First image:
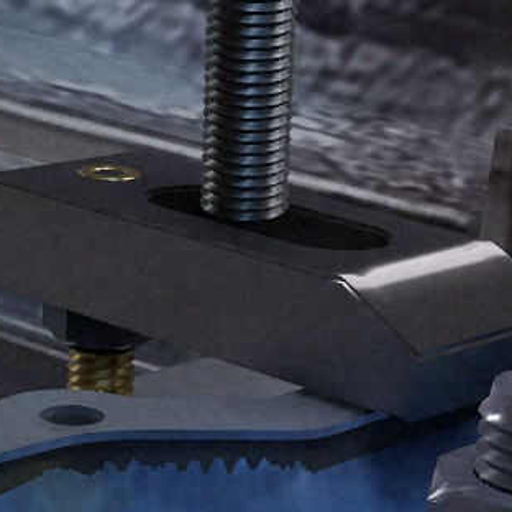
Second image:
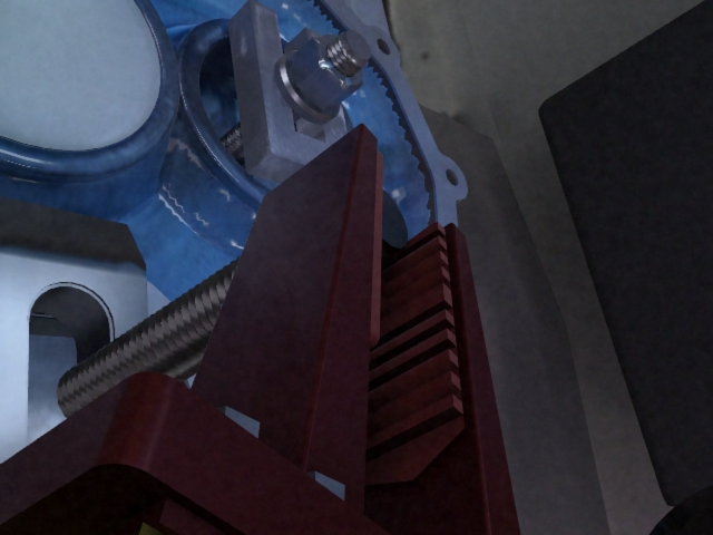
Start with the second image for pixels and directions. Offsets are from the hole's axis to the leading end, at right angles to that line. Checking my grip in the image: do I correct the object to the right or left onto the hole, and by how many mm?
Left, 3.0 mm
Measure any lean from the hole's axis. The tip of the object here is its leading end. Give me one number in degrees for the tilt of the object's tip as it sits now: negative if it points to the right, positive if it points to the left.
+6°
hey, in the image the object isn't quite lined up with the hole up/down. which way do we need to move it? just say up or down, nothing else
up
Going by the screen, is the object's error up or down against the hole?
The error is down on the screen.
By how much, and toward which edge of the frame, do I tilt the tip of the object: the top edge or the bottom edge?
7° toward the top edge
